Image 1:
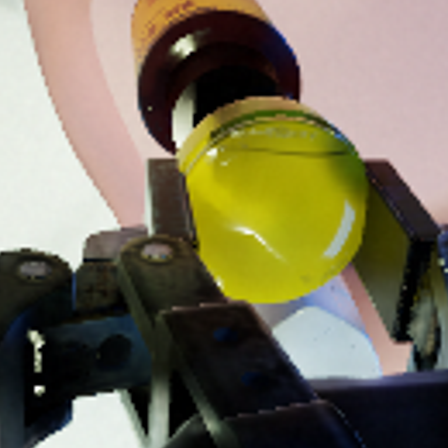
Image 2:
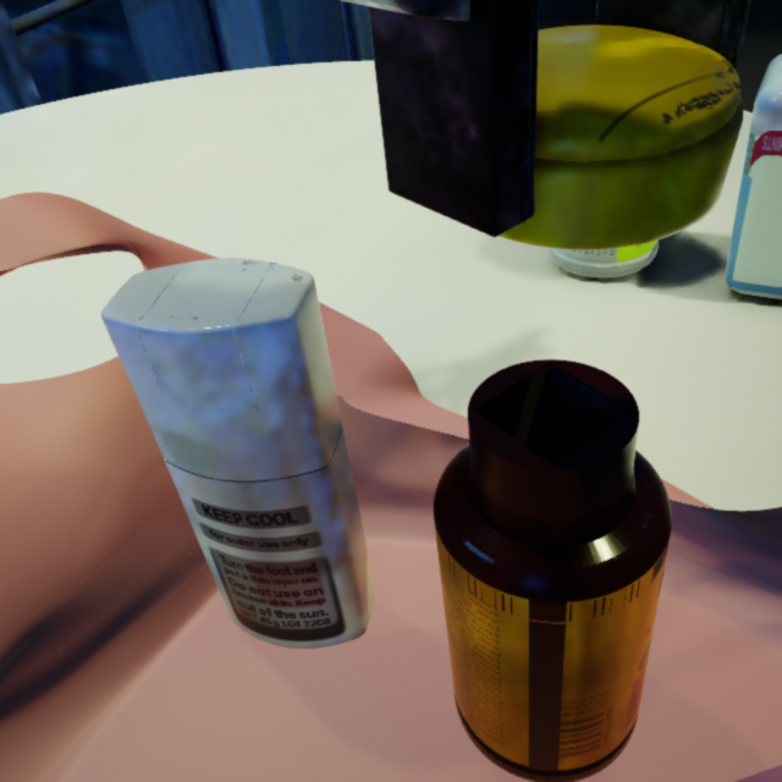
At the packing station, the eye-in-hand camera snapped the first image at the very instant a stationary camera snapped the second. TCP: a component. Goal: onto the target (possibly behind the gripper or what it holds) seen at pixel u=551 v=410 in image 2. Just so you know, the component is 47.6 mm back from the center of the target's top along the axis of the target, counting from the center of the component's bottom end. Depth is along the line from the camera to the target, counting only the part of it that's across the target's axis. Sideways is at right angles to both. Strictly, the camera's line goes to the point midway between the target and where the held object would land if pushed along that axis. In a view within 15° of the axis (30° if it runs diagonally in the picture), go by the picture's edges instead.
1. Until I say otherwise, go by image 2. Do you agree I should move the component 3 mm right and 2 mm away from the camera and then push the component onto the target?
No. That move goes the wrong way. Swing the component's back end 2 degrees left and 3 degrees away from the camera, pivoting on its leading end. Move the component 3 mm left and 2 mm away from the camera. Then slide it straight on.
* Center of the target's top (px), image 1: [232, 123]
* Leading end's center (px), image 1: [261, 189]
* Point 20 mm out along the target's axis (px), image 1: [243, 153]
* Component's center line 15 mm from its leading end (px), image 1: [276, 218]
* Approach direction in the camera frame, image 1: [0.01, -0.34, 0.94]
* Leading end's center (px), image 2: [577, 174]
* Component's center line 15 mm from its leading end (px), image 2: [586, 71]
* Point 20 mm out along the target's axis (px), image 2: [553, 322]
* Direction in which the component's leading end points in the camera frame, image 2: [0.08, 0.73, 0.68]
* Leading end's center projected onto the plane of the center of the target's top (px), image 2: [566, 417]
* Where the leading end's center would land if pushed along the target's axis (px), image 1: [231, 111]
